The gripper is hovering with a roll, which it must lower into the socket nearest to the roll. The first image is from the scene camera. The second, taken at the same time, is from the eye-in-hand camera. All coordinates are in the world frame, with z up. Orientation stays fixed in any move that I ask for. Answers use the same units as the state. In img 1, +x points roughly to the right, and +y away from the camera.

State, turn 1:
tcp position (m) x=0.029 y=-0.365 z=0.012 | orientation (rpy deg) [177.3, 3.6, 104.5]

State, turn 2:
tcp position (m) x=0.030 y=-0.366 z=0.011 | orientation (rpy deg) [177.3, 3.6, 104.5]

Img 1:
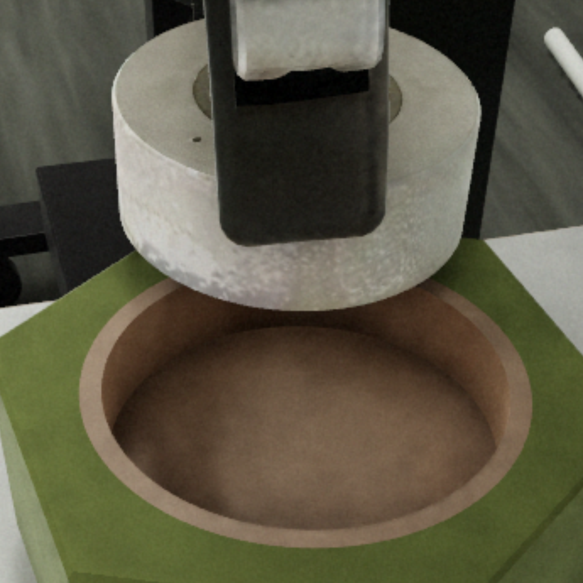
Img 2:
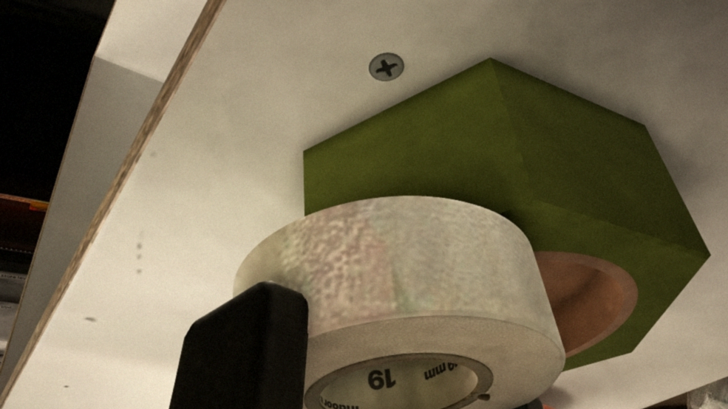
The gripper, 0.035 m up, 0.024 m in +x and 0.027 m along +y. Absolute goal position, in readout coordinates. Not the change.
x=0.054 y=-0.339 z=0.046
